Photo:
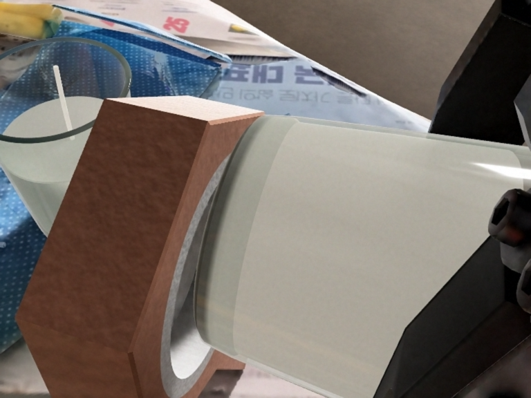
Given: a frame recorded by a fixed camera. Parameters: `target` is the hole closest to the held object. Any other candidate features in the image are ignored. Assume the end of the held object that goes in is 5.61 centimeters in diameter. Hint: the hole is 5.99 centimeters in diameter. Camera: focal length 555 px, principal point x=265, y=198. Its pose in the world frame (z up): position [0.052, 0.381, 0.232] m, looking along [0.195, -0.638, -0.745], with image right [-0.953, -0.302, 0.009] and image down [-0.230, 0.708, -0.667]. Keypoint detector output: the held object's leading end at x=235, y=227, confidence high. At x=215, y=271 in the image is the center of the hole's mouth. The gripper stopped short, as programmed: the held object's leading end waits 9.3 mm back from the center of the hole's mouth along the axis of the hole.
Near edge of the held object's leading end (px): x=205, y=212
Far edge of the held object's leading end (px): x=255, y=237
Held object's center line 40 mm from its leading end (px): x=411, y=274
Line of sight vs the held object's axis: 77°
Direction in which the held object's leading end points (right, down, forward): [-0.95, -0.24, 0.19]
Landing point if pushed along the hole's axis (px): x=197, y=218
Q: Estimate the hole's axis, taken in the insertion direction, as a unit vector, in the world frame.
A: [1.00, 0.00, 0.00]
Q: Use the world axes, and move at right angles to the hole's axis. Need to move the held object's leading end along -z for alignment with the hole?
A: Yes
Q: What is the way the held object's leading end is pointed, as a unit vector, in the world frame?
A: [1.00, 0.00, 0.01]
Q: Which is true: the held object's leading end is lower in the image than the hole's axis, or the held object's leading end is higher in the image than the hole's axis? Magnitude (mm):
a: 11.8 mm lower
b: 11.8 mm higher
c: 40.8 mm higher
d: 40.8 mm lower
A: b
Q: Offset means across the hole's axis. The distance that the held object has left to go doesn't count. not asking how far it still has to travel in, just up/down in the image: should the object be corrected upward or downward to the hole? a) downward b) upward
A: a
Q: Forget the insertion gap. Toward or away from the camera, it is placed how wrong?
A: Too much toward the camera
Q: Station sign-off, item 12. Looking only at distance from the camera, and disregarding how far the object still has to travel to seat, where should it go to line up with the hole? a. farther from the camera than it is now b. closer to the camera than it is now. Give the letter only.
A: a
